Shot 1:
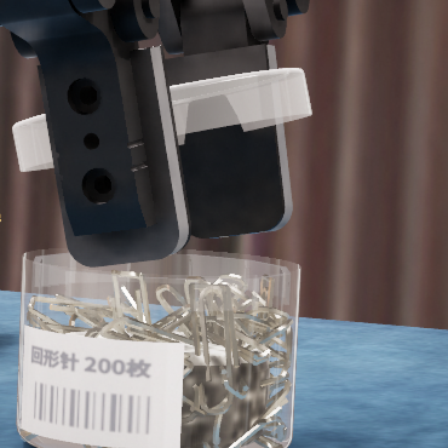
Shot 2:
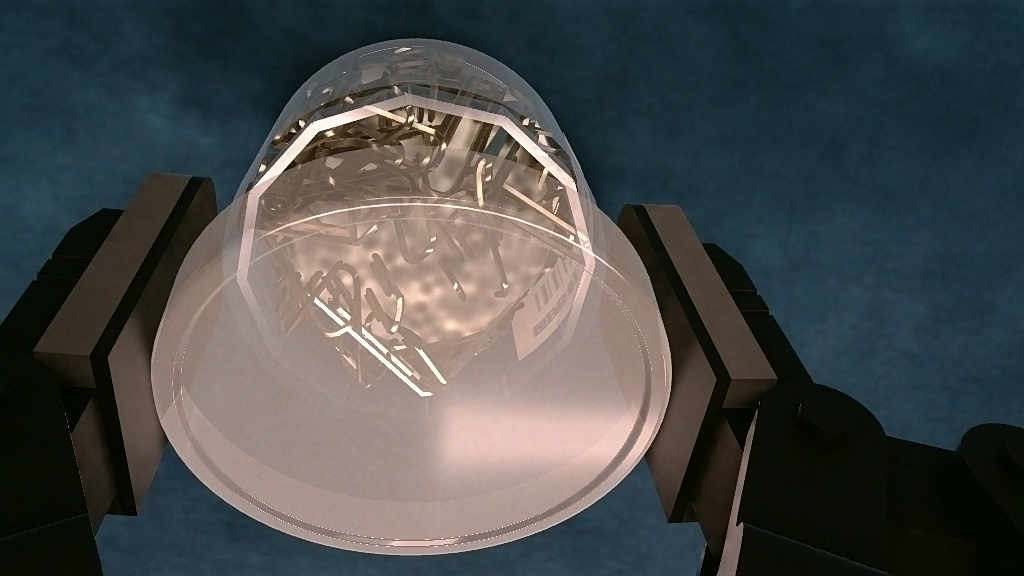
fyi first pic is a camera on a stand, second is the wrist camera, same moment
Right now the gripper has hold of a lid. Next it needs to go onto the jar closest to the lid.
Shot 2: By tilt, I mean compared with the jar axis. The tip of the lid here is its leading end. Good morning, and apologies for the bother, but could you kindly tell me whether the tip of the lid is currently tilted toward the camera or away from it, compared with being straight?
Toward
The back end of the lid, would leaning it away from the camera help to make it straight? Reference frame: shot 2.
No
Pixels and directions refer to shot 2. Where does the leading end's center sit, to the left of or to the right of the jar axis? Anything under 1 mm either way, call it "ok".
ok
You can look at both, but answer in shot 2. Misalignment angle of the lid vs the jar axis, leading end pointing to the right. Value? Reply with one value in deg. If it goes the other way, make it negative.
0
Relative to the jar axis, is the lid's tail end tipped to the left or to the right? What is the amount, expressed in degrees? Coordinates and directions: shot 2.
0°
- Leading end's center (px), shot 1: (166, 142)
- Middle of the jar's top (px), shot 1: (161, 265)
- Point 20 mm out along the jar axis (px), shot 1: (166, 162)
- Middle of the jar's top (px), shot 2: (418, 271)
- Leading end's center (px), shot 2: (419, 354)
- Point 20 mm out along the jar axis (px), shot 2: (418, 338)
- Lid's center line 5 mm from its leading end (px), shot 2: (418, 384)
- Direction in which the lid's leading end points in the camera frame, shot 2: [-0.07, -0.64, 0.77]
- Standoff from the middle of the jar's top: 23.7 mm
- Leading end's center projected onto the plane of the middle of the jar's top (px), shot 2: (419, 272)
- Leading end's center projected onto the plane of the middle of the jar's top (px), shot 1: (160, 265)
